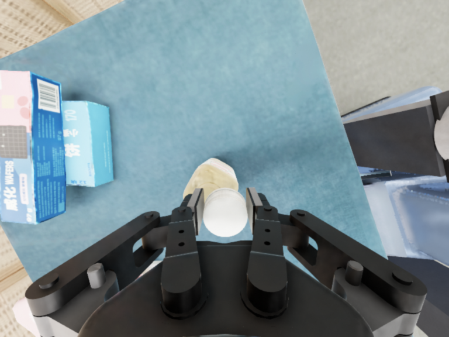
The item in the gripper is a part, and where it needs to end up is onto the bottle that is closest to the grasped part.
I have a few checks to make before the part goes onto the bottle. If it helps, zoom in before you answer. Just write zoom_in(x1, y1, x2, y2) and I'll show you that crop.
zoom_in(140, 140, 270, 270)
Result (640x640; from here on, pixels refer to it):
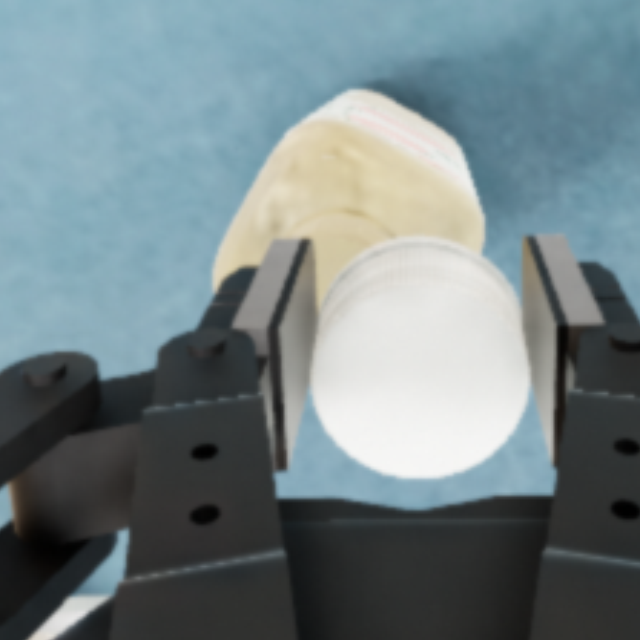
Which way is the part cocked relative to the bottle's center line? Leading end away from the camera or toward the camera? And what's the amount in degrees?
Toward, 8°
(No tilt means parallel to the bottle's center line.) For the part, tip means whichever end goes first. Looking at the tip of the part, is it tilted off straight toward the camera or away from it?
Toward
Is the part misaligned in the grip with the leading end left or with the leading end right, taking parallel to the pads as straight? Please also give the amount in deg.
0°
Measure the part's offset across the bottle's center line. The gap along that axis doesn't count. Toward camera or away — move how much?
3 mm away from the camera.
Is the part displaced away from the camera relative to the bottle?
No
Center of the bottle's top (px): (330, 309)
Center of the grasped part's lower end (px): (419, 332)
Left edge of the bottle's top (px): (250, 295)
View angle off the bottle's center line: 18°
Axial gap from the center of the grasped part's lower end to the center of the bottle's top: 1.5 cm
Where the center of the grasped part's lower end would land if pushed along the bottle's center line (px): (420, 309)
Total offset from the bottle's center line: 1.8 cm
